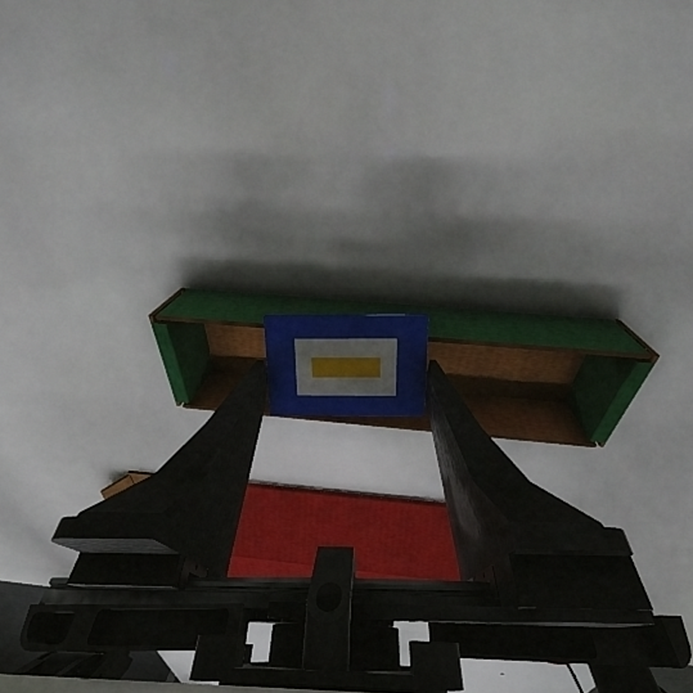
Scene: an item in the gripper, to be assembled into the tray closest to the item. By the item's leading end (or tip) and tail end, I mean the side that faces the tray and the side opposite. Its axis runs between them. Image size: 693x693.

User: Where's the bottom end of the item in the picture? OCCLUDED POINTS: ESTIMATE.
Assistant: (346, 365)

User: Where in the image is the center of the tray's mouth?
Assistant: (386, 384)

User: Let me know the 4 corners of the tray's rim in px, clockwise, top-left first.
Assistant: (164, 319), (639, 357), (589, 444), (189, 405)

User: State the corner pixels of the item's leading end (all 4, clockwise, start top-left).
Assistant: (265, 315), (427, 314), (423, 413), (271, 412)

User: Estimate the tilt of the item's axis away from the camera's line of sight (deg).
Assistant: 18°

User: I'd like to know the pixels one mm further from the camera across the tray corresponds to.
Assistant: 1.6

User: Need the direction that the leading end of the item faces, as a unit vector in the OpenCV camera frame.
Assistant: [0.04, -0.24, 0.97]

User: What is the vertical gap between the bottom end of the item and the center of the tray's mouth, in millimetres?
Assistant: 11.2 mm

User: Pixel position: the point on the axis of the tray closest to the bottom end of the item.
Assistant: (386, 400)

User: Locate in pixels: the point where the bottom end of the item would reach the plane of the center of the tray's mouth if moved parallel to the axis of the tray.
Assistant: (348, 351)

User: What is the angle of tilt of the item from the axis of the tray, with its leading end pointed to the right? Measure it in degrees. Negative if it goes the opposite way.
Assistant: -2

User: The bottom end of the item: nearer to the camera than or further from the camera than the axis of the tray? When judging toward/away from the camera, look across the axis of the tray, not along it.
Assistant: Nearer

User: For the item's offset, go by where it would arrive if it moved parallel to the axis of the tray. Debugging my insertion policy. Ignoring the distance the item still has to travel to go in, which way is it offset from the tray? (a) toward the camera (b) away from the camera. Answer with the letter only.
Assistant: a

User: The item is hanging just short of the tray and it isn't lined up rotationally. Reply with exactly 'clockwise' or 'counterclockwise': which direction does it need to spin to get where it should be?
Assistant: clockwise

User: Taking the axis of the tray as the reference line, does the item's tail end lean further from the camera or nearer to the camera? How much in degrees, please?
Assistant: Nearer, 20°

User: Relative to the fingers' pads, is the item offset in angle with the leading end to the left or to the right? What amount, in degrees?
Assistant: Can't tell exactly from this view: probably between 18° left and 27° right. I'd look again from closer, or from another side.

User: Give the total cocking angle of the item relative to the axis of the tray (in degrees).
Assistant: 20°
